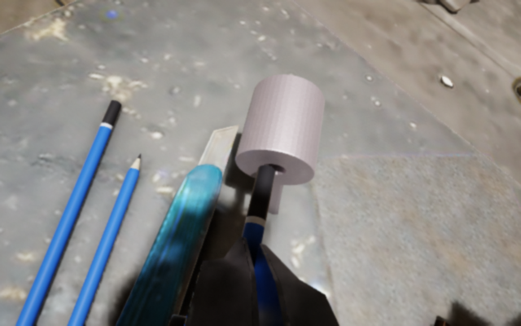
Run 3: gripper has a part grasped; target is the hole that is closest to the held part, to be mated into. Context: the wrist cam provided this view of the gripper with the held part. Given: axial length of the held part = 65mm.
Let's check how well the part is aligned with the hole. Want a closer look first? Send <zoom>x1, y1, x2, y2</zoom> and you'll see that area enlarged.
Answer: <zoom>200, 120, 330, 250</zoom>
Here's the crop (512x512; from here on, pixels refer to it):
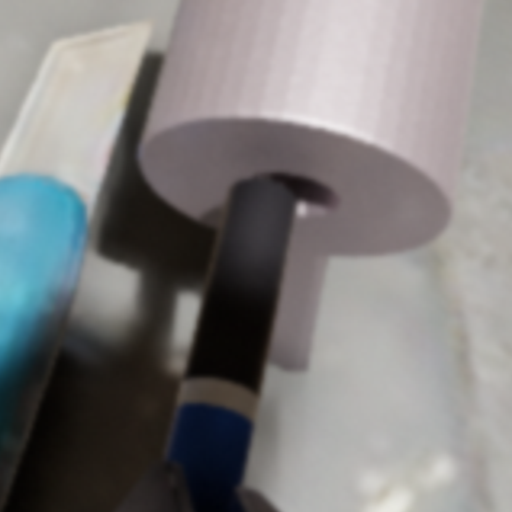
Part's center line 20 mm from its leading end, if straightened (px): [225, 368]
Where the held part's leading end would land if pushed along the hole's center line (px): [270, 165]
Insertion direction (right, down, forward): [0.21, -0.89, 0.41]
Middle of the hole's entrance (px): [292, 195]
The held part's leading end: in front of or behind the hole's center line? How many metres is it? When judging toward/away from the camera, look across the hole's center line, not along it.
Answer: 0.0066 m in front
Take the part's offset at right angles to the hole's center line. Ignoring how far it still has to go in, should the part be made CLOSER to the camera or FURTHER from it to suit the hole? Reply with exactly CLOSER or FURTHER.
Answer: FURTHER
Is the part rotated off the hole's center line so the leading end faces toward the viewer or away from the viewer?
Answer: Away
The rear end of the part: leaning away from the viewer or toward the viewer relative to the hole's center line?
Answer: Toward
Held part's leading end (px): [265, 186]
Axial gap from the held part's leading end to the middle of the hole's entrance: 0.0026 m
